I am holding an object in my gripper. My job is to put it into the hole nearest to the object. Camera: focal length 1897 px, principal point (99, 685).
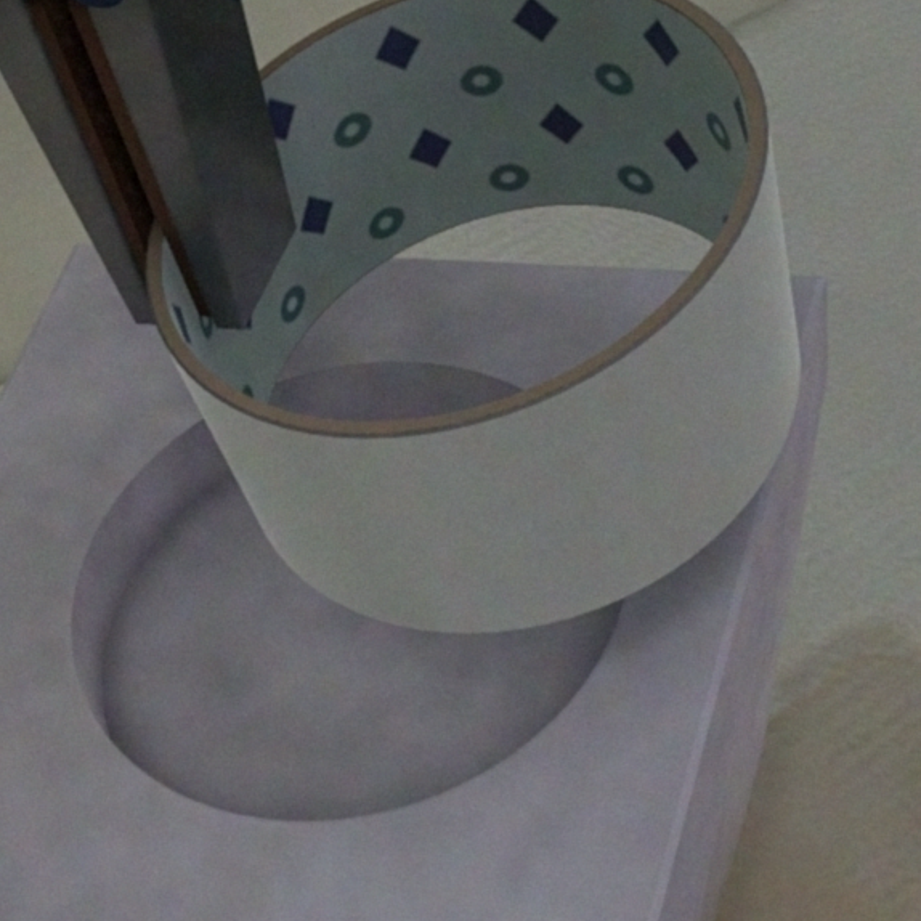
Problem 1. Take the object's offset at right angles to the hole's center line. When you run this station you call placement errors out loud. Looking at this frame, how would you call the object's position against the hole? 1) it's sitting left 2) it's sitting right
2
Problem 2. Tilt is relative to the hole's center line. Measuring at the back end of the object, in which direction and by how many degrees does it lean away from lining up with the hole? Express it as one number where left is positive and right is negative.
+4°
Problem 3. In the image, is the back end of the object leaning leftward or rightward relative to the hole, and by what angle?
Leftward, 4°
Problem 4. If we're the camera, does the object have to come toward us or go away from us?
toward us
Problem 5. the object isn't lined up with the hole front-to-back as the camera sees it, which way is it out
back, away from the camera
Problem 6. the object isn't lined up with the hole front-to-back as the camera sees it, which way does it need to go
forward, toward the camera
